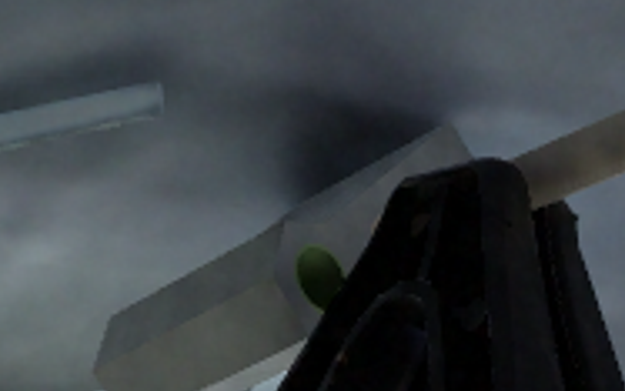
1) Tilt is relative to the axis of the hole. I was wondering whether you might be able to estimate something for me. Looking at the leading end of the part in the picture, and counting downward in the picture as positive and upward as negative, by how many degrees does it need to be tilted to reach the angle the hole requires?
+3°

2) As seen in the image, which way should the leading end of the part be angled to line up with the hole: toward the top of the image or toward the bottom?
bottom

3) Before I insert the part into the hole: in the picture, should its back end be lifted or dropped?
Lifted

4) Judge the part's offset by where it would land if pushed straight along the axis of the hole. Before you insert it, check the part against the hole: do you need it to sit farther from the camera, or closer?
Farther

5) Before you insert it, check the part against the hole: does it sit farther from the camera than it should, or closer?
Closer
